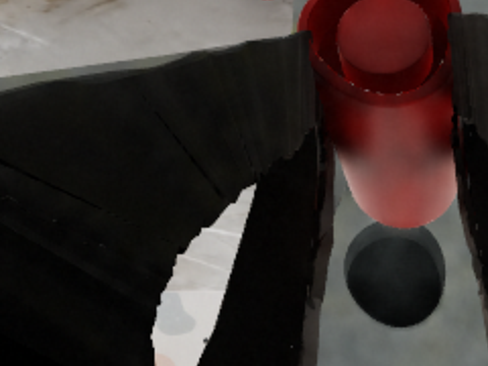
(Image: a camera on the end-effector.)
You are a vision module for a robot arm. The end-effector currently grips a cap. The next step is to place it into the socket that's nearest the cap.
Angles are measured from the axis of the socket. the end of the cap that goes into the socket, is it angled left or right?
right
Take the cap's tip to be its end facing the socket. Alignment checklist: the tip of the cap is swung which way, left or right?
right
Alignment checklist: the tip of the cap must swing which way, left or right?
left
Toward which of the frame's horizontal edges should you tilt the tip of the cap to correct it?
Toward the top edge
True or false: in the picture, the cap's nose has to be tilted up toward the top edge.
True
